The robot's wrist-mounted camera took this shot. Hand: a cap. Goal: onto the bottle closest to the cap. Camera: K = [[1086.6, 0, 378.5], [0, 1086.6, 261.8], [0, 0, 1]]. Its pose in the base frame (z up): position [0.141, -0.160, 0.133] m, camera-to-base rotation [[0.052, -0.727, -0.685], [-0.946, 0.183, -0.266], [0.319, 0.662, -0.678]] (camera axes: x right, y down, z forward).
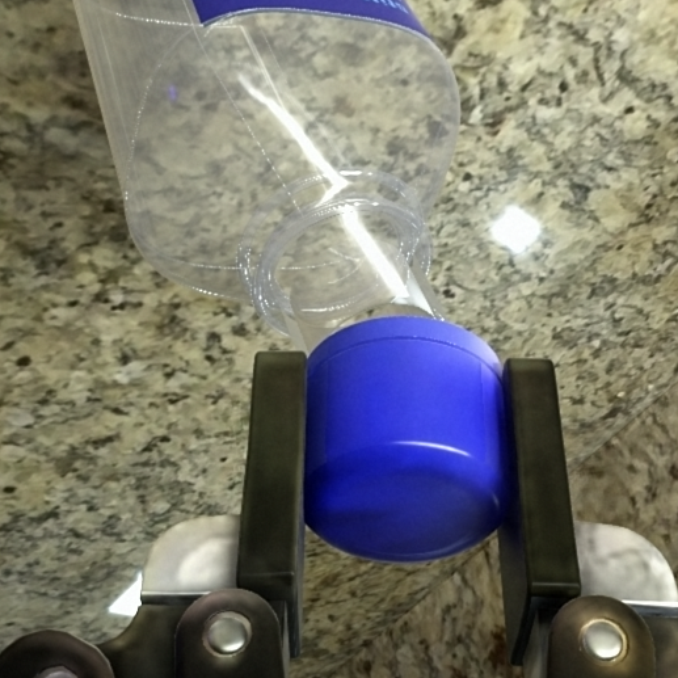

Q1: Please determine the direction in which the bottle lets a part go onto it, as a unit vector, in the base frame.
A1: [0.00, 0.00, -1.00]

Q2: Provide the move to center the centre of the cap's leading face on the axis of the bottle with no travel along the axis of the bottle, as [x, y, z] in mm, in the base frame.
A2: [-7.0, -0.9, 0.0]

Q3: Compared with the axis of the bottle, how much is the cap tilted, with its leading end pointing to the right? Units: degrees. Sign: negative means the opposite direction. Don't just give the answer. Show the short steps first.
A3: Leading end at (402, 382)
20 mm back along its center line: (403, 495)
If it were straight, that would be at (449, 488)
The difference has a component of 45.3 px to the left
At about 7.19 px/mm, that's 45.3 / 7.19 = 6.3 mm
Its tail end leans asin(6.3 / 20) = 18° that way, so its leading end points to the right
=> +18

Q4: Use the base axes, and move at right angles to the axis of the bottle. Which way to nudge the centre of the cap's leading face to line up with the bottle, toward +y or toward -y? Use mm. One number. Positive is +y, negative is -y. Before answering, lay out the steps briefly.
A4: Move to the right ≈ -1.4 mm, along [0.32, -0.95, 0.00]
Move away from the viewer ≈ 6.9 mm, along [-0.95, -0.32, 0.00]
y: -1.4 × -0.95 + 6.9 × -0.32 = -0.9 mm
=> -0.9

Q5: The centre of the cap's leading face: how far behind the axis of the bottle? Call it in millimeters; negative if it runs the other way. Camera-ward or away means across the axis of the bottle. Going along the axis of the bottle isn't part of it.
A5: -6.9

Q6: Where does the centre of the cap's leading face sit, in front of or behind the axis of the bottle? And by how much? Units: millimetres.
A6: 6.9 mm in front

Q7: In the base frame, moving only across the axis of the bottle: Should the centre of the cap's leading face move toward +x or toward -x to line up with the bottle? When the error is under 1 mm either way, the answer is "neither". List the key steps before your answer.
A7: Move to the right ≈ -1.4 mm, along [0.32, -0.95, 0.00]
Move away from the viewer ≈ 6.9 mm, along [-0.95, -0.32, 0.00]
x: -1.4 × 0.32 + 6.9 × -0.95 = -7.0 mm
=> -x

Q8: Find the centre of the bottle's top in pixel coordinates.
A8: (378, 352)

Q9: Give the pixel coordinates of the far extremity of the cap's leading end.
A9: (425, 440)

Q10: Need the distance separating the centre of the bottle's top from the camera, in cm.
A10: 17.9 cm

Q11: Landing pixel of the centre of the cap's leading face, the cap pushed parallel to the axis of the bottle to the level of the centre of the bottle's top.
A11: (375, 324)

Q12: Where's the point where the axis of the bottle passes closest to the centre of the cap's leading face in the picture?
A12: (404, 410)
